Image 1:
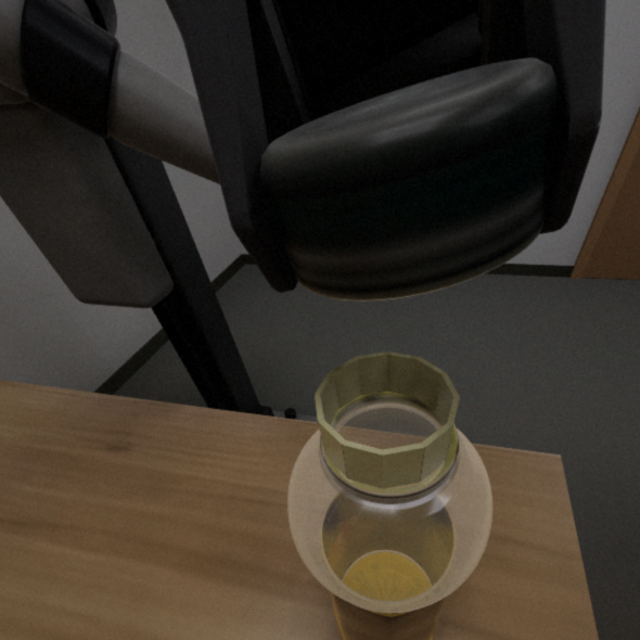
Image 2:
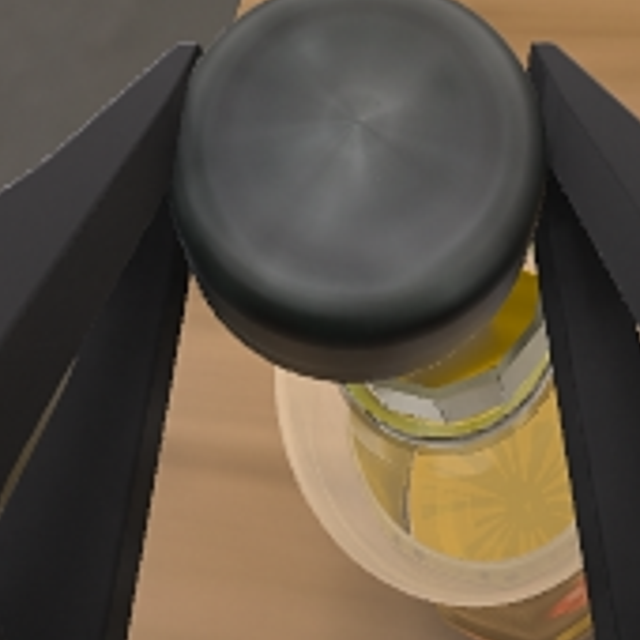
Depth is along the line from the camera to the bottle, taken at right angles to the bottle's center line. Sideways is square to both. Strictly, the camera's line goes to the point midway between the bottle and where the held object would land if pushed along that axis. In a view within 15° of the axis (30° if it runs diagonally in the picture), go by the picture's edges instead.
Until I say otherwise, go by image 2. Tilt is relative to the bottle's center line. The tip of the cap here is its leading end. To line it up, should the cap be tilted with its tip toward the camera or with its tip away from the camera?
Tilt it 4.7° with its tip toward the camera.
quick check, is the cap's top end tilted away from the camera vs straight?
no
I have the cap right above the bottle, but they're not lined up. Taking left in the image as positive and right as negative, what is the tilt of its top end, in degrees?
-9.4°
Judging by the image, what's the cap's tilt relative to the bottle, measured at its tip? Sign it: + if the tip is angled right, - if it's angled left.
-9.4°
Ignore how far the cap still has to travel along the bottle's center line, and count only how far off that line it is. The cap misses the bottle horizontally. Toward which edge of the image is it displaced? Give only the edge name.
left
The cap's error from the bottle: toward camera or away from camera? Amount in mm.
Toward camera, 1.2 mm.
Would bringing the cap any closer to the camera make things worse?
Yes
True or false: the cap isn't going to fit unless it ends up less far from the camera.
False
